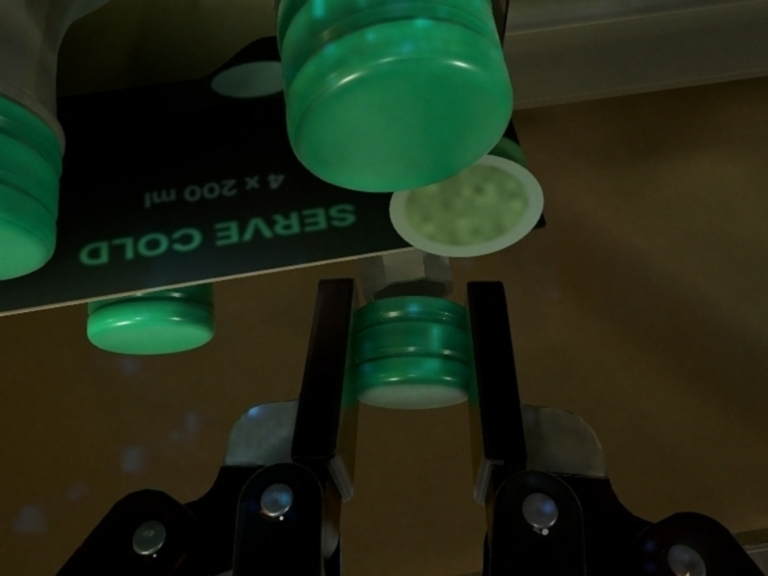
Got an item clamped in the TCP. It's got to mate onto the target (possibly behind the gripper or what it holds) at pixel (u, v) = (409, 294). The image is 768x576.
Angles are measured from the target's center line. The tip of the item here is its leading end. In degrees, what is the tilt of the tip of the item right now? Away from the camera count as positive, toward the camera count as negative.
+5°
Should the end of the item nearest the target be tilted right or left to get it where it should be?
left
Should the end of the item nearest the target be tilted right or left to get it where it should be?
left
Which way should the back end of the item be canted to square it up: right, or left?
It should be canted right.
